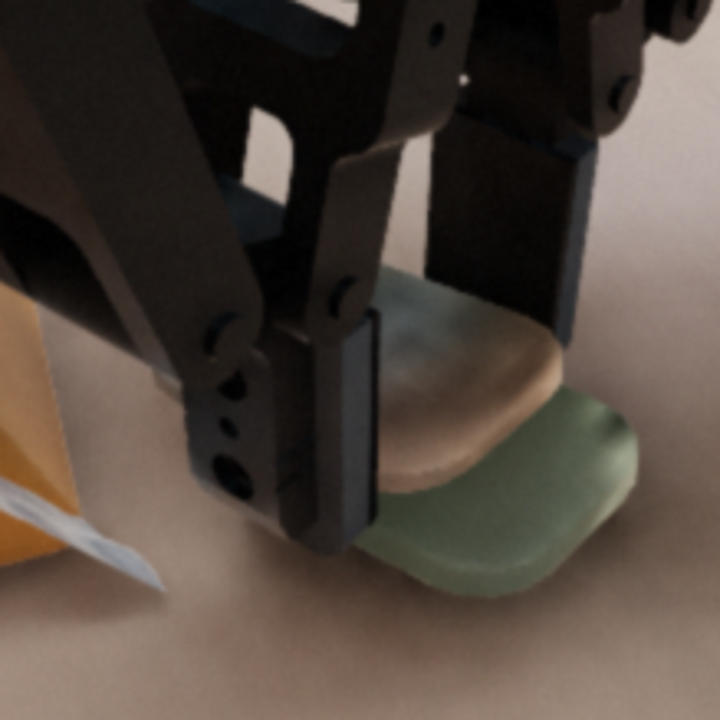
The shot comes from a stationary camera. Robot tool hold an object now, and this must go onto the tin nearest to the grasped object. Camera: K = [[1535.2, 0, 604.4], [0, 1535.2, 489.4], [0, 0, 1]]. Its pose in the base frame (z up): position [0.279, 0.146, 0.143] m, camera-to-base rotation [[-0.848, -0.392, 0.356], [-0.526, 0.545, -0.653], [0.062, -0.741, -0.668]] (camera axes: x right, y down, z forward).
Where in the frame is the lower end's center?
(355, 370)

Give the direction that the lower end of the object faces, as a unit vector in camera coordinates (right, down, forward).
[-0.01, 0.76, 0.65]

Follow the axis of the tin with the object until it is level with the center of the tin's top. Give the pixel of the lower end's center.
(356, 393)

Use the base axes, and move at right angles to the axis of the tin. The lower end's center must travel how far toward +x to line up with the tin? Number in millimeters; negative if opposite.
-12.8

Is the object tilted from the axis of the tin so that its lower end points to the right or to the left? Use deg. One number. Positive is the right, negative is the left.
3

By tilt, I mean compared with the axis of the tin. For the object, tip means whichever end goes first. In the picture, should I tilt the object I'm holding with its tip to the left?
Yes

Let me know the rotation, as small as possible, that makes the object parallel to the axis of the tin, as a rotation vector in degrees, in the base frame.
[1, -3, 0]

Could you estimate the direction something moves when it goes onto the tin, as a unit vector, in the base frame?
[0.00, 0.00, -1.00]

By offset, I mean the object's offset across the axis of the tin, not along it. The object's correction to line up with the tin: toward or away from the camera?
Toward

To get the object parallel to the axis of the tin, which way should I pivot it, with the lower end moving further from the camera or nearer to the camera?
further

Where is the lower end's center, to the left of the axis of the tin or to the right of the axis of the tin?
left
